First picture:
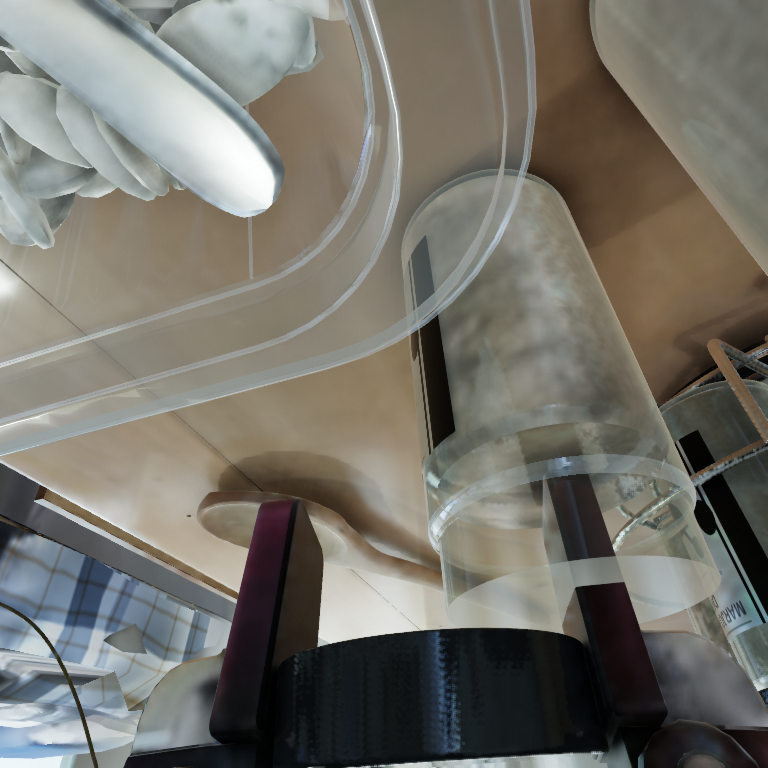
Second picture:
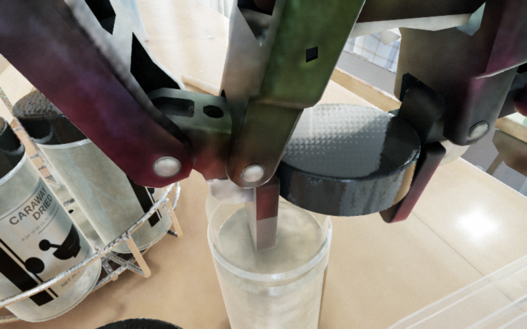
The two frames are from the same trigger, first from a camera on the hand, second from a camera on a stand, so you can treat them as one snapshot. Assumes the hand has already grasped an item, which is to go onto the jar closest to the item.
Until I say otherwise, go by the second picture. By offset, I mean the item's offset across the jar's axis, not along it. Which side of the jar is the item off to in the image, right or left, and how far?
Right, 21.2 mm
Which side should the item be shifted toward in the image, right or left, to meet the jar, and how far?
Left, 21.2 mm
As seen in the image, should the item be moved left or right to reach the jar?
Left
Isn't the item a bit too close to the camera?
No
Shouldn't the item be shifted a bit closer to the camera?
Yes
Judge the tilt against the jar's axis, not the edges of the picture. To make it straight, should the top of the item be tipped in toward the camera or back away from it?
It should be tipped 2 degrees in toward the camera.
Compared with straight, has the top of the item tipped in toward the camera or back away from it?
It has tipped 2 degrees back away from the camera.
